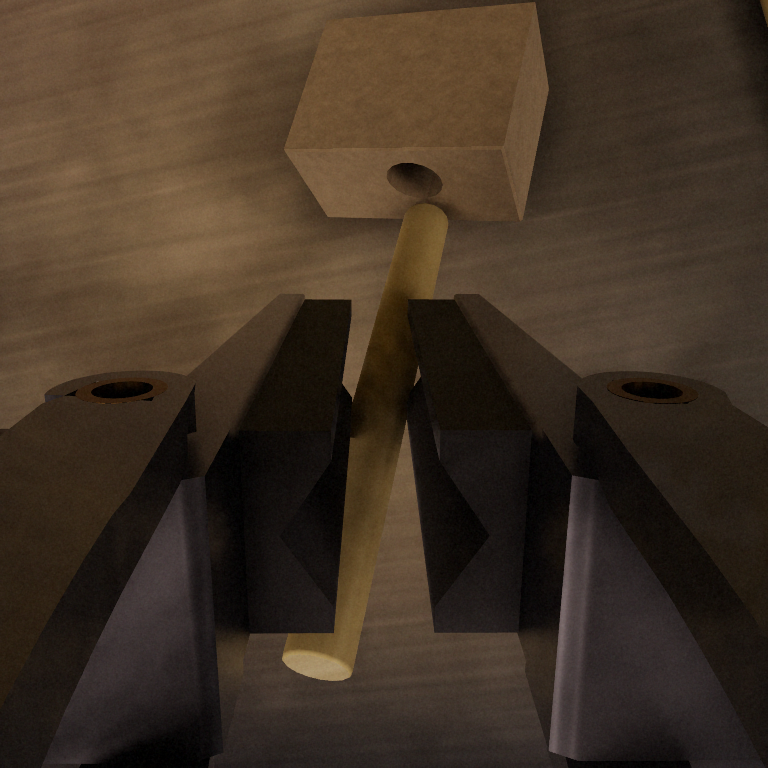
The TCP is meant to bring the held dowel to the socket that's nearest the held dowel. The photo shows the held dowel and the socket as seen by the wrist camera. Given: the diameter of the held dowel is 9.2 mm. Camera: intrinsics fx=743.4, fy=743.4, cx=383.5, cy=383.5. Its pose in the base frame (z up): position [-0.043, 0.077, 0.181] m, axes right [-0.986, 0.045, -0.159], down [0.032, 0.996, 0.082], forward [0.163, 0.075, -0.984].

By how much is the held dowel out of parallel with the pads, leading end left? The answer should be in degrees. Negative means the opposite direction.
-11.2
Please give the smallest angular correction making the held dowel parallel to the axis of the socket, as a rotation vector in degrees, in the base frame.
[-20, 6, -3]
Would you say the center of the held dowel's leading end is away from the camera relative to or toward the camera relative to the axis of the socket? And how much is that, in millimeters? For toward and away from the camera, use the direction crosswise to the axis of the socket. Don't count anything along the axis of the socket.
away, 9.0 mm
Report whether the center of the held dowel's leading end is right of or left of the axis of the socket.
right
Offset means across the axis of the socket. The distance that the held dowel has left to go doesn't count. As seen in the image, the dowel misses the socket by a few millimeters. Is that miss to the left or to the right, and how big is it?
To the right, 4.3 mm
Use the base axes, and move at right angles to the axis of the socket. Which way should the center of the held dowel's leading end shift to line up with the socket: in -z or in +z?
+z
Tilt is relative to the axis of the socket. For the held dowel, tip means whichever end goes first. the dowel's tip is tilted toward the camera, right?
no
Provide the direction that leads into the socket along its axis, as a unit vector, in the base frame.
[-0.21, -0.88, -0.42]
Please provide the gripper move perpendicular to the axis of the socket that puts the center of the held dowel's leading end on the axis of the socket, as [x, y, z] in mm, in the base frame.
[1.8, -4.5, 8.6]
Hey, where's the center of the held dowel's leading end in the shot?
[426, 220]
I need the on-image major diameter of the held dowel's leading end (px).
45 px
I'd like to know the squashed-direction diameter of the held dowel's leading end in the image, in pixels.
36 px
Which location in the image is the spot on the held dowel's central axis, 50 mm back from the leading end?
[380, 408]
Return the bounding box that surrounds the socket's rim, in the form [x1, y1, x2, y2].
[386, 162, 442, 197]
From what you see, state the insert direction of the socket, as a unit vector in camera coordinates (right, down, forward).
[0.23, -0.92, 0.31]
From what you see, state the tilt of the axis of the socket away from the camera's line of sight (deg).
56.3 deg
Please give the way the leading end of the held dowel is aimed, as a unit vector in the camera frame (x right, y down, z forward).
[0.19, -0.76, 0.63]
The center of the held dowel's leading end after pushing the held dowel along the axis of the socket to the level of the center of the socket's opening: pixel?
[428, 210]
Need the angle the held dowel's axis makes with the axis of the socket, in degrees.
20.6 deg
